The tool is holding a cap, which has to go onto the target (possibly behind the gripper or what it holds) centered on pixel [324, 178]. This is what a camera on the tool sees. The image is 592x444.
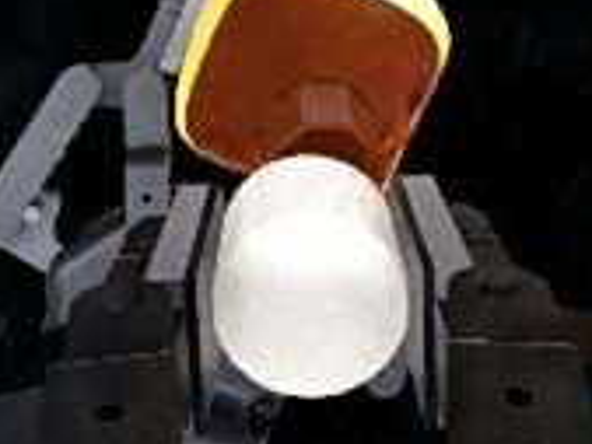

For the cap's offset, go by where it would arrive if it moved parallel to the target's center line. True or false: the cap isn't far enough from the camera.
False

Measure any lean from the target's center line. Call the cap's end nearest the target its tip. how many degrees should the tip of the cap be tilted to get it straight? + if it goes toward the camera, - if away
+4°

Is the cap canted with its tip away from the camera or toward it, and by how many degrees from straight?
Tip away from the camera, 4°

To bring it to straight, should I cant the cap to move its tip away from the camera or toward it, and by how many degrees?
Tip toward the camera, 4°

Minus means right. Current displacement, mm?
4.1 mm

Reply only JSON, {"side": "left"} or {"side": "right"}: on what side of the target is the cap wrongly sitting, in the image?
{"side": "left"}
